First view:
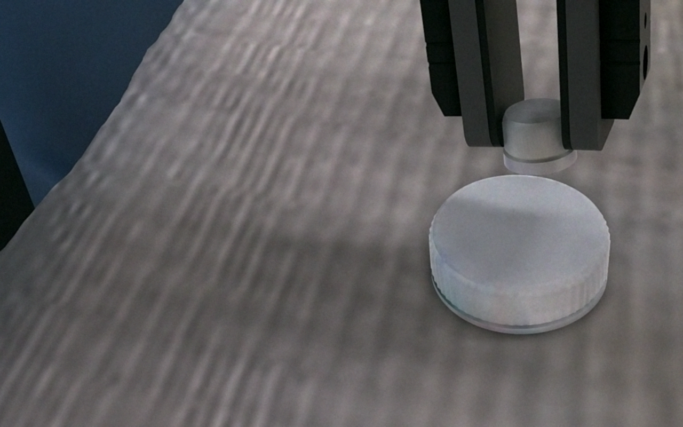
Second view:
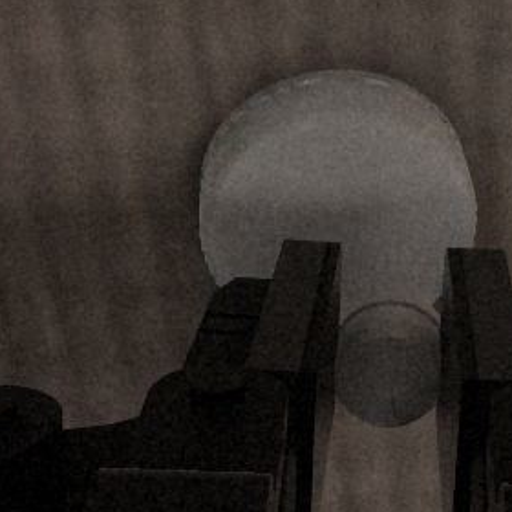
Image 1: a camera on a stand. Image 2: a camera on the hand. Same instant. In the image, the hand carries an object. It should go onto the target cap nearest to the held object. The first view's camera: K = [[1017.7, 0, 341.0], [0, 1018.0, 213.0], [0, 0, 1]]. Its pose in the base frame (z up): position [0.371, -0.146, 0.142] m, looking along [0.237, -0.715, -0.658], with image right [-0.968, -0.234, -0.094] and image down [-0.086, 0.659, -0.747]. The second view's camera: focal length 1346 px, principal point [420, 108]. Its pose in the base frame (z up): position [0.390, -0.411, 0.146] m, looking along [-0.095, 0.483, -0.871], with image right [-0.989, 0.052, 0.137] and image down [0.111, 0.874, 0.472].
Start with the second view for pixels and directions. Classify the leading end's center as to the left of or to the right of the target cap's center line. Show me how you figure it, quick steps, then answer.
Leading end at [390, 342], target cap at [341, 235]
Gap along the axis ≈ 21.0 mm
Pushed straight on, it lands at [372, 246]
Its miss has a component of 29.2 px to the right
Scale that way ≈ 7.33 px/mm
Offset = 29.2 / 7.33 = 4.0 mm
=> Right

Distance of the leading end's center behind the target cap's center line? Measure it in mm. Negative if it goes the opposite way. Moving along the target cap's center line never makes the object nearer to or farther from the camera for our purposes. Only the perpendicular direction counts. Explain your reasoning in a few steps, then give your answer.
The second view: leading end at [390, 342], target cap at [341, 235]
The first view: leading end at [540, 158], target cap at [518, 227]
Let g be the gap along the axis, d the offset away from the second view's camera, and s the offset to the right in the second view
s ≈ 4.0 mm
In the second view it looks 13.9 mm out along the axis: 0.56 g + 0.83 d - 0.02 s = 13.9
In the first view it looks 13.6 mm out along the axis: 0.74 g - 0.67 d - 0.02 s = 13.6
Solving: g = 20.9 mm, d = 2.7 mm
=> 2.7

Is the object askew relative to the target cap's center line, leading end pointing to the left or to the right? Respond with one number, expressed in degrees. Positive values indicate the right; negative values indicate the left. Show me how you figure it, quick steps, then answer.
Leading end at [390, 342]
10 mm back along its center line: [388, 382]
If it were straight, that would be at [400, 395]
The difference has a component of 10.3 px to the left
At about 8.56 px/mm, that's 10.3 / 8.56 = 1.2 mm
Its rear end leans asin(1.2 / 10) = 7° that way, so its leading end points to the right
=> 7

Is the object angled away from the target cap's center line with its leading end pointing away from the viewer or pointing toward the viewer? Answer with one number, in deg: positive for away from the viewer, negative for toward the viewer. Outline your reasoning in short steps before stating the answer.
If it were straight, the object would be seen about 39° from end-on
It's seen about 27° from end-on
Its rear end leans 39 - 27 = 12° toward the viewer, so its leading end points away from the viewer
=> 12
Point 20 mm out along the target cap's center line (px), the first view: [520, 153]
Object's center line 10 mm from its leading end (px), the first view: [536, 112]
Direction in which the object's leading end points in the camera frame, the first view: [0.18, 0.87, 0.47]
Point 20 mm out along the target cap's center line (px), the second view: [355, 326]
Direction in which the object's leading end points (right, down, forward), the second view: [0.01, -0.30, 0.95]
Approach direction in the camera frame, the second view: [-0.14, -0.47, 0.87]
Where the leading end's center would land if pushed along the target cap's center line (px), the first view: [536, 236]
